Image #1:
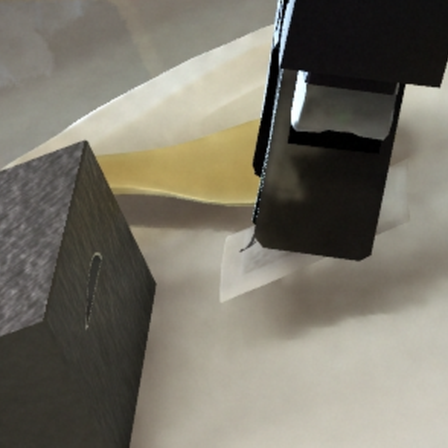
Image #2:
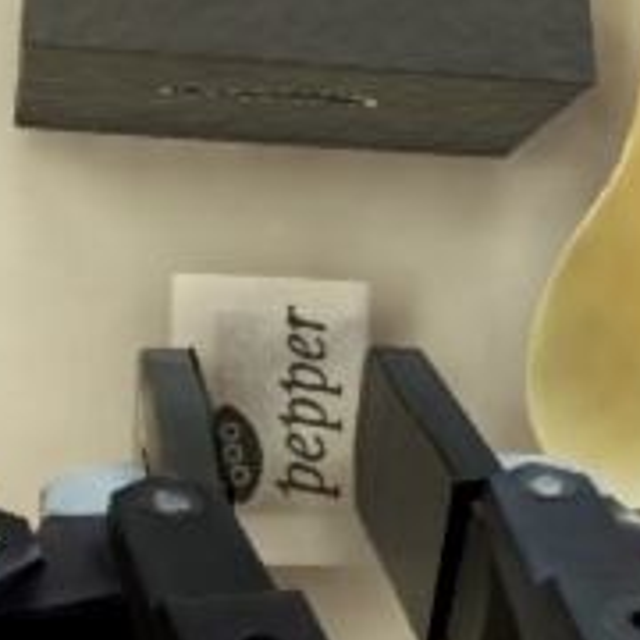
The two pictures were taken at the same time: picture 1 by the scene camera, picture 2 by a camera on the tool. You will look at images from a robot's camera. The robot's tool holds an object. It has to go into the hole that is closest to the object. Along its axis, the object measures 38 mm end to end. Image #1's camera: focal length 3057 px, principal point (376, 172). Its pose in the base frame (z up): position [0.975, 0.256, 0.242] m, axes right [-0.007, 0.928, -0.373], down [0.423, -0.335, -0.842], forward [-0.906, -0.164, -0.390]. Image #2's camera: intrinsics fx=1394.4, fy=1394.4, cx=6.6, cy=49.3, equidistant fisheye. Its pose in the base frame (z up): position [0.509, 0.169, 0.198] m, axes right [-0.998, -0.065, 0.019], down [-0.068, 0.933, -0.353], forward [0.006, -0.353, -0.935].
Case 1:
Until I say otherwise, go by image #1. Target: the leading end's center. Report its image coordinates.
(222, 266)
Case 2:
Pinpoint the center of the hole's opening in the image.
(91, 285)
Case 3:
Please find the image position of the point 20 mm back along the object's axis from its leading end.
(319, 224)
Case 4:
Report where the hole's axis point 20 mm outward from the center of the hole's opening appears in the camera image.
(190, 249)
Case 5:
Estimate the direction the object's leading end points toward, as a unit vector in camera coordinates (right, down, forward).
[-0.90, 0.39, 0.19]
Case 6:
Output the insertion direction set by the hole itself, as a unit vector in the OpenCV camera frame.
[-0.93, 0.33, 0.16]
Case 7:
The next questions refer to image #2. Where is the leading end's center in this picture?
(272, 278)
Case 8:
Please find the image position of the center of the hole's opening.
(271, 94)
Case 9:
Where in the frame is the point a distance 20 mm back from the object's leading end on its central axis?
(270, 426)
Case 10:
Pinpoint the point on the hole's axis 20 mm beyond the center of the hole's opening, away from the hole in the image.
(270, 240)
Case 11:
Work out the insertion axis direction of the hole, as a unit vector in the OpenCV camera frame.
[0.07, -0.93, 0.35]
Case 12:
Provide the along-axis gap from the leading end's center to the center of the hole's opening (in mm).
23.6
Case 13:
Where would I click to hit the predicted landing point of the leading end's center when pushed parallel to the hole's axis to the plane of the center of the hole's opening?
(274, 109)
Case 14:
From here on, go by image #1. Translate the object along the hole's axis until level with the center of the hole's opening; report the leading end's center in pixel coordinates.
(105, 309)
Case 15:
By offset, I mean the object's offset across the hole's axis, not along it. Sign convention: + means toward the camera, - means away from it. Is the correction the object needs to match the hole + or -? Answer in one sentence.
The correction is +.
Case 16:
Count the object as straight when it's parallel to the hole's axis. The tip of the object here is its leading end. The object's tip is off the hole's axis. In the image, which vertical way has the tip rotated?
Down
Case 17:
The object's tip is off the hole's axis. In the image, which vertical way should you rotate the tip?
Up
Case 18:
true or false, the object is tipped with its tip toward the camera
false
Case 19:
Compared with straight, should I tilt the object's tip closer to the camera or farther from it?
Closer to the camera.
